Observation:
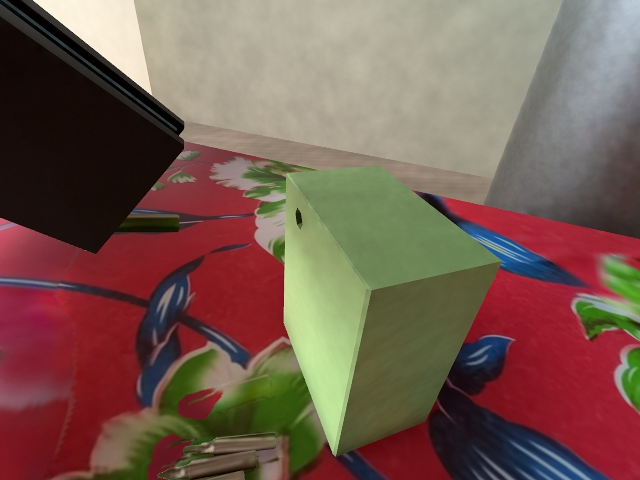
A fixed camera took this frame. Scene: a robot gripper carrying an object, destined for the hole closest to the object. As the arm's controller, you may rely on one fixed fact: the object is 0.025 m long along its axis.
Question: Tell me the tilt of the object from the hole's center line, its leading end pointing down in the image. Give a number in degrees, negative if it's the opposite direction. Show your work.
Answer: Leading end at (179, 223)
10 mm back along its center line: (132, 222)
If it were straight, that would be at (133, 228)
The difference has a component of 6.1 px up in the image
At about 4.34 px/mm, that's 6.1 / 4.34 = 1.4 mm
Its rear end leans asin(1.4 / 10) = 8° that way, so its leading end points down in the image
Answer: 8
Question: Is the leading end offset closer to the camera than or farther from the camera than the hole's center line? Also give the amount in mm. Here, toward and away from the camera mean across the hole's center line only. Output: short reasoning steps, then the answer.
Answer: Leading end at (179, 223), hole at (298, 218)
Gap along the axis ≈ 30.4 mm
Pushed straight in, it lands at (298, 208)
Its miss has a component of 0.7 px closer to the camera
Scale that way ≈ 1.04 px/mm
Offset = 0.7 / 1.04 = 0.7 mm
Answer: 0.7 mm closer
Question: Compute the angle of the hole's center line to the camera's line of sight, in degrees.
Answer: 74
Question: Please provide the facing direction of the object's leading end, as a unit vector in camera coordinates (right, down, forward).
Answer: [0.91, -0.01, 0.41]
